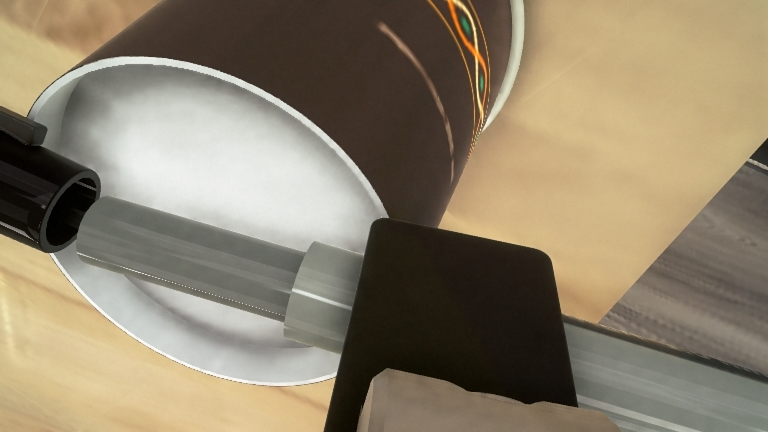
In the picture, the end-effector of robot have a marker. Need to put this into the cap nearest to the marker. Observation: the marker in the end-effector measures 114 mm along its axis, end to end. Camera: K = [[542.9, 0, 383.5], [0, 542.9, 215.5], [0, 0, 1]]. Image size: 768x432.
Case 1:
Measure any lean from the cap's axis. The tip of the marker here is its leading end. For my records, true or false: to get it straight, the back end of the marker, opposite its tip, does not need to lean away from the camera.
False

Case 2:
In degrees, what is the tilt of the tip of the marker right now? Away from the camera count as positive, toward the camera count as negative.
+7°

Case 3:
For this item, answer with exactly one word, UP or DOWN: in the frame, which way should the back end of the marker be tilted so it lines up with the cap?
DOWN

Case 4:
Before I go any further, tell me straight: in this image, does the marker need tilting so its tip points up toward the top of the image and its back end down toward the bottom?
Yes

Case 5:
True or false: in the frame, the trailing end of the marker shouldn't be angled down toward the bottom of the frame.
False

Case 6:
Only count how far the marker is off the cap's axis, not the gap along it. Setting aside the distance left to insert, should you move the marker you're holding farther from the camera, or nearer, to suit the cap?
Farther

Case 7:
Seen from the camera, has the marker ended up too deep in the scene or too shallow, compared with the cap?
Too shallow

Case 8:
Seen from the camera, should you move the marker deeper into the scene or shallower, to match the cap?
Deeper
